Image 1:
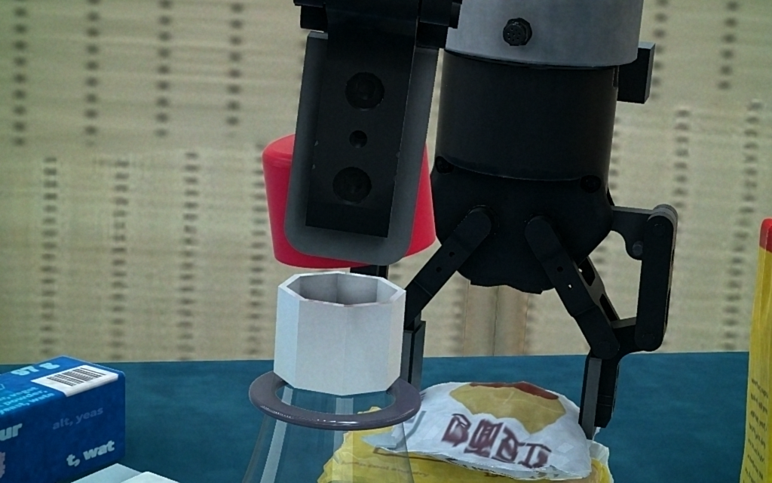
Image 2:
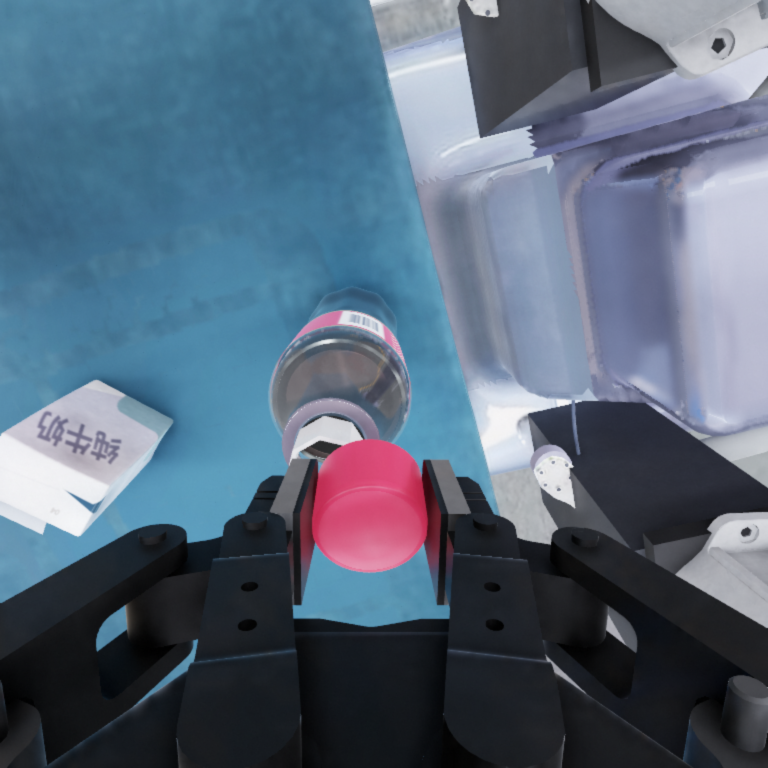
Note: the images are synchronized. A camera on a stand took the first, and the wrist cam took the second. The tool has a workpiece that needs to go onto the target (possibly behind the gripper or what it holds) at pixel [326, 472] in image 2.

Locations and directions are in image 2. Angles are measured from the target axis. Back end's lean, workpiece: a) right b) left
a
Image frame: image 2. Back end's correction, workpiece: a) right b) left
b
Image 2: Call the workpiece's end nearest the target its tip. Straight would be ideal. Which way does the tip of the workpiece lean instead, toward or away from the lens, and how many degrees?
Toward the lens, 9.8°
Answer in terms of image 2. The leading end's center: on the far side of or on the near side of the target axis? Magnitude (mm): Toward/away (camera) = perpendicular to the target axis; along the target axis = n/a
4.0 mm to the near side
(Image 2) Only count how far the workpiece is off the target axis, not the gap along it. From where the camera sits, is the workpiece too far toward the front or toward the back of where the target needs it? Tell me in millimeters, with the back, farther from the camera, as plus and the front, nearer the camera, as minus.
-4.0 mm
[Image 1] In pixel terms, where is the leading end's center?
(355, 245)
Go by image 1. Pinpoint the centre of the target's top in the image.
(342, 288)
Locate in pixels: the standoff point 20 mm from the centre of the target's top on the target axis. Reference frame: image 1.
(348, 188)
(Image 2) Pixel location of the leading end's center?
(369, 483)
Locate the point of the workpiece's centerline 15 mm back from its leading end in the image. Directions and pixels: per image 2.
(369, 518)
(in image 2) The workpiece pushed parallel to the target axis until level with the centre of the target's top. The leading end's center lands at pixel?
(370, 465)
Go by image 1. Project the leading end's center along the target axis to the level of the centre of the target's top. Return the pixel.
(350, 309)
